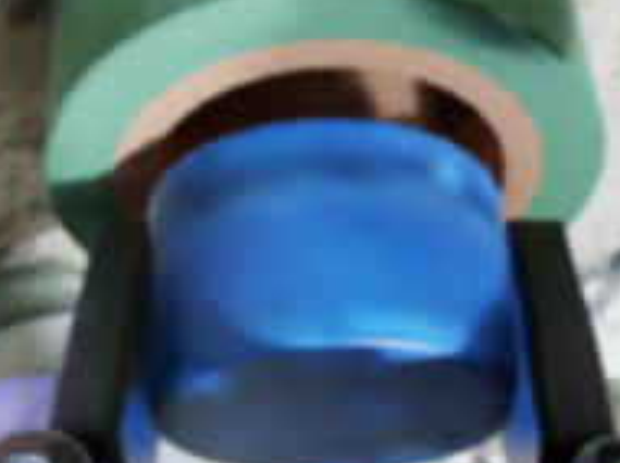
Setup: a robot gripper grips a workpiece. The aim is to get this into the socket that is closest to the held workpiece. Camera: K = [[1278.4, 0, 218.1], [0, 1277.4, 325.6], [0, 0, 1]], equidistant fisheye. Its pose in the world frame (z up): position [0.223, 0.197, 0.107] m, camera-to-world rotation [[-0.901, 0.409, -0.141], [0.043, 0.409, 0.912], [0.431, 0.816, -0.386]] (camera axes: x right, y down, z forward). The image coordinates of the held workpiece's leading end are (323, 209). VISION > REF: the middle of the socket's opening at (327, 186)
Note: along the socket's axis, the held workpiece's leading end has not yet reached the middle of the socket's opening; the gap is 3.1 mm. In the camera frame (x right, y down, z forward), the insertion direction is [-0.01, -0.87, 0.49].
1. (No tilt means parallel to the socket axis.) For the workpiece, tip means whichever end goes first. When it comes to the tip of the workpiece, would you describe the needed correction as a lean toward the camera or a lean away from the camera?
Away

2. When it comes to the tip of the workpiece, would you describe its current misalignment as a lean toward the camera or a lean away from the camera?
Toward

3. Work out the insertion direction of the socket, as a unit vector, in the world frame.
[-0.42, 0.10, -0.90]

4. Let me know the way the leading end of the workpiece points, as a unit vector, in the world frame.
[-0.43, 0.00, -0.90]

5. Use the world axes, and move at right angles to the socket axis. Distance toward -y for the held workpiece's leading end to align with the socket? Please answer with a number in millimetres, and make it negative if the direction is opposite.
0.4

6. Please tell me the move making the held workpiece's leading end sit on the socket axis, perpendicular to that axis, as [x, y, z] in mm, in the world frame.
[-0.5, -0.4, 0.2]

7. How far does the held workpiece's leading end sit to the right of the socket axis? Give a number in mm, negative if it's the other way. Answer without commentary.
-0.6

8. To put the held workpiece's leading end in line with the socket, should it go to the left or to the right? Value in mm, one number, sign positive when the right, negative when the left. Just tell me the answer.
0.6

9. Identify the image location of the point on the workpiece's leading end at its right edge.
(500, 201)

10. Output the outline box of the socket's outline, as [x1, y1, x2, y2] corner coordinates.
[147, 67, 506, 280]

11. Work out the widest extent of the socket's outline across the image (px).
358

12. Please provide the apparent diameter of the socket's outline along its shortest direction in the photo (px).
212

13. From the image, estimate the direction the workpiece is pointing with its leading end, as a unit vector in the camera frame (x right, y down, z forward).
[0.00, -0.91, 0.41]

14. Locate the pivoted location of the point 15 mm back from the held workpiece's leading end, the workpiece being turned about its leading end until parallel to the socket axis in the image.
(330, 319)

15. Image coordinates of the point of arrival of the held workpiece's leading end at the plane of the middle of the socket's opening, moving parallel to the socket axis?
(322, 187)
